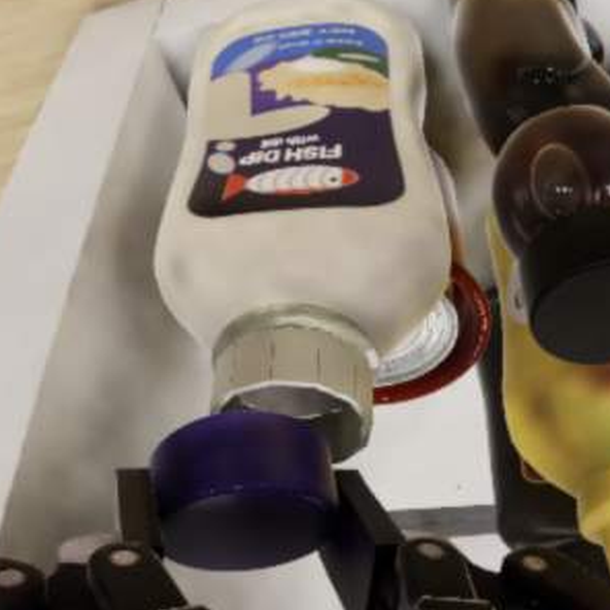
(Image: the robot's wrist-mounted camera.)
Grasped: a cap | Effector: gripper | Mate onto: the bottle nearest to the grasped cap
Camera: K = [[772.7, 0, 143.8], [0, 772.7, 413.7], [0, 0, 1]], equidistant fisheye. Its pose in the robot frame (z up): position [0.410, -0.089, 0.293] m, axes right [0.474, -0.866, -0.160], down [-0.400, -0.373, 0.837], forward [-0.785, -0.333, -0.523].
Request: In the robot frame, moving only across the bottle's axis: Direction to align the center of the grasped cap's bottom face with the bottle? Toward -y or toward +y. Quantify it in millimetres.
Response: -y, 6.6 mm

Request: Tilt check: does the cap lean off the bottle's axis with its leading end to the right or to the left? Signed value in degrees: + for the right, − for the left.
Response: -11

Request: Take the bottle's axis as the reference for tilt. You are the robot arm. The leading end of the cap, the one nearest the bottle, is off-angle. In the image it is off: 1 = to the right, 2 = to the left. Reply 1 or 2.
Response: 2

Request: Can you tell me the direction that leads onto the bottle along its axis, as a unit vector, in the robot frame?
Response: [0.00, 0.00, -1.00]

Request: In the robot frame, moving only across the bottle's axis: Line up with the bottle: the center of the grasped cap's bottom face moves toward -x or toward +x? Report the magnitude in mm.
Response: +x, 9.5 mm

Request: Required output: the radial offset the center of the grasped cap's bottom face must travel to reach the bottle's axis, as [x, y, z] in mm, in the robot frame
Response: [9.5, -6.6, 0.0]

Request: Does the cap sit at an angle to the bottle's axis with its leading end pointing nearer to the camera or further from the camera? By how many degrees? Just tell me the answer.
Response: further, 1 degree

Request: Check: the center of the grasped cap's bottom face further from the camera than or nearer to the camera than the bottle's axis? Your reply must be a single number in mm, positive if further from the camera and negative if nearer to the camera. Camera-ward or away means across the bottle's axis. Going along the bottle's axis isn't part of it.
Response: 4.3

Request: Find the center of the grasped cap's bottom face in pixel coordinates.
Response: (237, 462)

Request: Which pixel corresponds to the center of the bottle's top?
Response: (290, 429)

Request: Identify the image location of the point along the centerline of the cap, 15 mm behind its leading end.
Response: (244, 524)

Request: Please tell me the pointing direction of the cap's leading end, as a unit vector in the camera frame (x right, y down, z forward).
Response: [-0.03, -0.83, 0.56]

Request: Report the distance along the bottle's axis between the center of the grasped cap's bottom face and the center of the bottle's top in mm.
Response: 7.2 mm

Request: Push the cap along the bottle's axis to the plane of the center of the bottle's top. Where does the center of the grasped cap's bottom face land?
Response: (241, 434)
